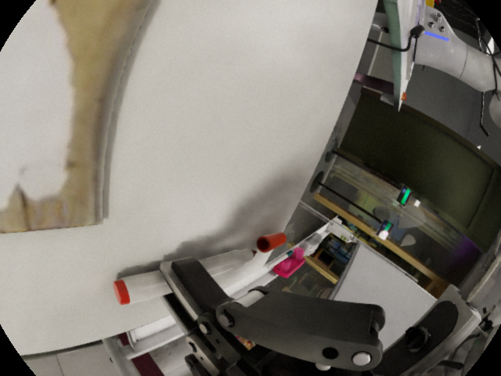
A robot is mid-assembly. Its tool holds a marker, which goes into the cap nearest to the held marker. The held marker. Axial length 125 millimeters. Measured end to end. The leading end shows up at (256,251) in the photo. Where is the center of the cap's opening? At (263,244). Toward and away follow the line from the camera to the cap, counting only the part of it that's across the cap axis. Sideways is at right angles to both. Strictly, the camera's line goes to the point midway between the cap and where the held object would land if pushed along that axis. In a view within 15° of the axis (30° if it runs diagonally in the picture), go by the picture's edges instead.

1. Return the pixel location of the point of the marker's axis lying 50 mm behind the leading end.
(217,265)
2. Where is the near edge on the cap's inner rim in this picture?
(268,242)
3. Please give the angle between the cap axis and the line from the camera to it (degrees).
34.6°
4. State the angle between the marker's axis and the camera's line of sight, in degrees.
37.7°
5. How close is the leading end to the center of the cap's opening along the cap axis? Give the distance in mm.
8.2 mm
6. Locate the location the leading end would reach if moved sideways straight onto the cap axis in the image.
(258,246)
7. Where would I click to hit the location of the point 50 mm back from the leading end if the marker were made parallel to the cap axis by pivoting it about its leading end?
(217,265)
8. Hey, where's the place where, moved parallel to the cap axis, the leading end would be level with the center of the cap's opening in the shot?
(261,249)
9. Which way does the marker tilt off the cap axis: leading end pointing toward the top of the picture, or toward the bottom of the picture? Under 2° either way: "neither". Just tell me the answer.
neither
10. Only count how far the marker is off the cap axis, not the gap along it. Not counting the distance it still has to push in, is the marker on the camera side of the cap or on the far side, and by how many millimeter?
On the far side, 4.1 mm.
